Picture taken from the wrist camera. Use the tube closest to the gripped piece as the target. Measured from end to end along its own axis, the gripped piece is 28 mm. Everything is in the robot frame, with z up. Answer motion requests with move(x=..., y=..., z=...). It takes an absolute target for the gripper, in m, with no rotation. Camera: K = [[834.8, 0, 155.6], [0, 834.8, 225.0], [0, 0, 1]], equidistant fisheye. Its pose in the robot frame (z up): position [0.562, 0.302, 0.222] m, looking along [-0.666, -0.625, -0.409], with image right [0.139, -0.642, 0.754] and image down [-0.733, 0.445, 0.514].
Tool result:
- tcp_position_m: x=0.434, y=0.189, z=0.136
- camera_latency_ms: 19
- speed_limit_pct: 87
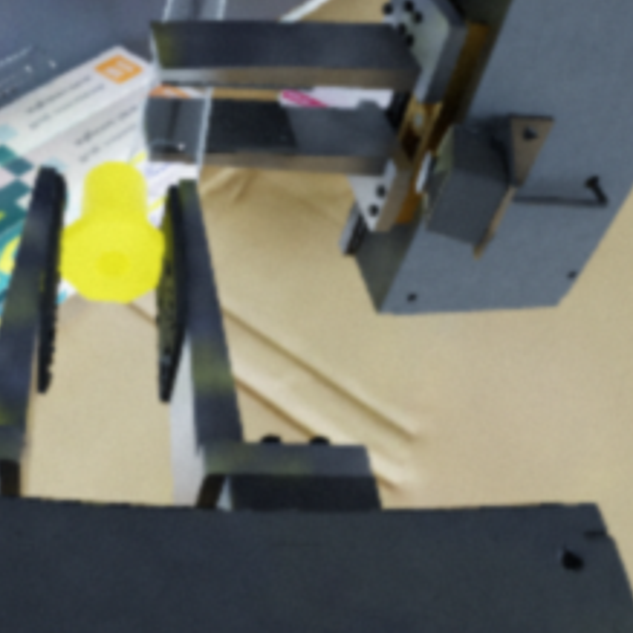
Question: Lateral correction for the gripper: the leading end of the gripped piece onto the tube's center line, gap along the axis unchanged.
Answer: move(x=0.434, y=0.183, z=0.145)
